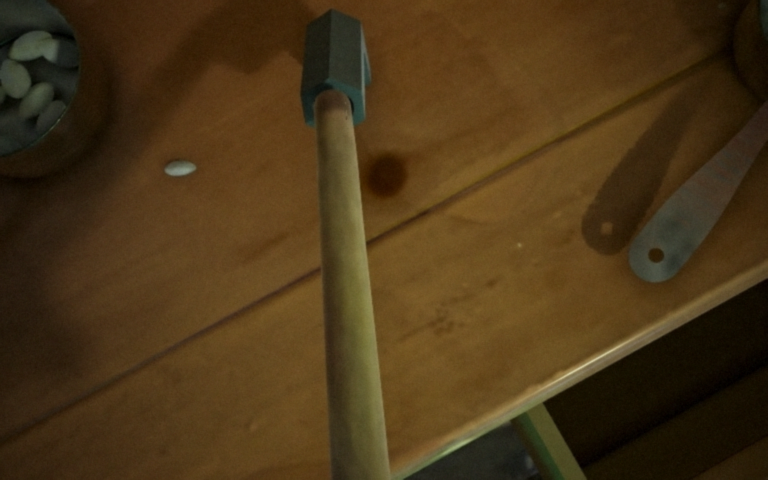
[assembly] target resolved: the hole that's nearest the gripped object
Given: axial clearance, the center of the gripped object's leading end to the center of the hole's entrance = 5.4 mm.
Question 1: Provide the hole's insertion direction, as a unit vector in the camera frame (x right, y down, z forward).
[-0.03, -0.69, 0.72]

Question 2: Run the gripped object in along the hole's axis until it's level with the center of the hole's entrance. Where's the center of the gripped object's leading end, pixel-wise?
(332, 90)

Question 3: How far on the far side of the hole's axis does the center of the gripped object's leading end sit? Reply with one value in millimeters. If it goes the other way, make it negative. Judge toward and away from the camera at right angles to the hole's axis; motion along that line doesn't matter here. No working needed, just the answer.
-6.6

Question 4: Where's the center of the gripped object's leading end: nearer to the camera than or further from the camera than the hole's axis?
Nearer

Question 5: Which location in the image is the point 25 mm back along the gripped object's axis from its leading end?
(335, 151)

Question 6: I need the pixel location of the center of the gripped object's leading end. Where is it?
(331, 100)

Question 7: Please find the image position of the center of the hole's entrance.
(333, 108)

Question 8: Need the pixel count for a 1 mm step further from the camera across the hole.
2.6

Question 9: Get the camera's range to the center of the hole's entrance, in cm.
24.3 cm

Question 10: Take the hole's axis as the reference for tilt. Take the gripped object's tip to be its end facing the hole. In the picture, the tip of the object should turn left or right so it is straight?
right

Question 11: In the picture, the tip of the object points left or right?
left

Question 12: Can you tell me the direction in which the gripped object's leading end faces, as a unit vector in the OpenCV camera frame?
[-0.10, -0.73, 0.67]

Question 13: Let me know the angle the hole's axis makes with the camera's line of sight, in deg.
34

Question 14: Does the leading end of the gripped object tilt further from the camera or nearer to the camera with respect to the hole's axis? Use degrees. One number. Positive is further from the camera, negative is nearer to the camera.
-3

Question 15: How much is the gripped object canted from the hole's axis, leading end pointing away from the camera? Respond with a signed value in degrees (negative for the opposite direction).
-3
